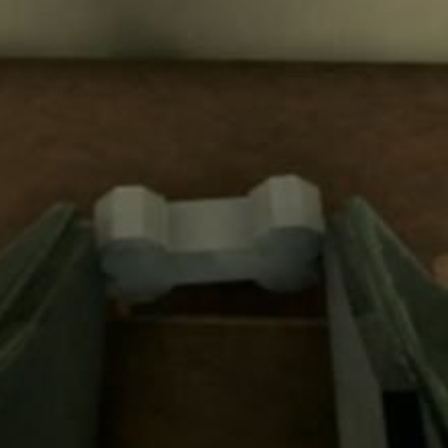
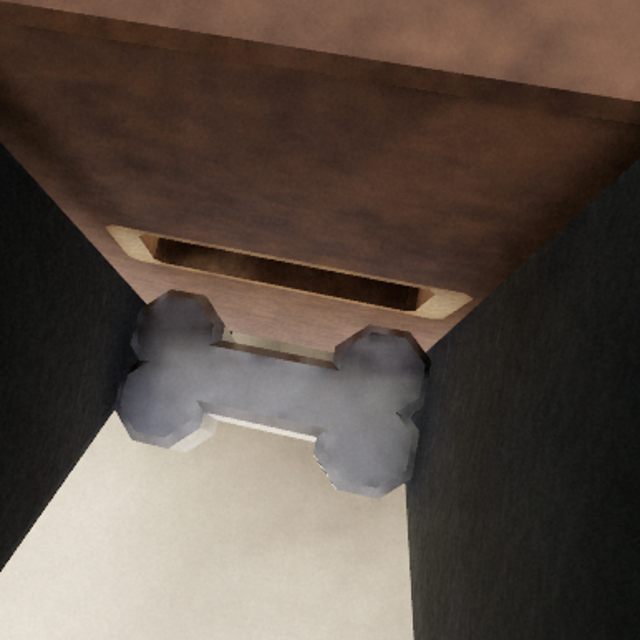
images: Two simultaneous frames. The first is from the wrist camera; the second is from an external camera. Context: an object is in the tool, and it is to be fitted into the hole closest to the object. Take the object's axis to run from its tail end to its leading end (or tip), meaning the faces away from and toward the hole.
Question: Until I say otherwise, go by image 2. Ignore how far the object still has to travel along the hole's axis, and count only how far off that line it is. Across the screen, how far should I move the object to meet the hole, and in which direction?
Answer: 2 mm to the left

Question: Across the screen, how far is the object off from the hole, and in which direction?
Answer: 2 mm to the right

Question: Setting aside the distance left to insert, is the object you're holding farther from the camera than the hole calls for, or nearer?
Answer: Nearer

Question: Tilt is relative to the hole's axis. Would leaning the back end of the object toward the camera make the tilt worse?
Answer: Yes

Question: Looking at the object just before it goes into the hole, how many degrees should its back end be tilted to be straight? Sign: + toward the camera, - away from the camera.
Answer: -4°

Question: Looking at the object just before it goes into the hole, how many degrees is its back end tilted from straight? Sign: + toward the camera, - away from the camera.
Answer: +4°
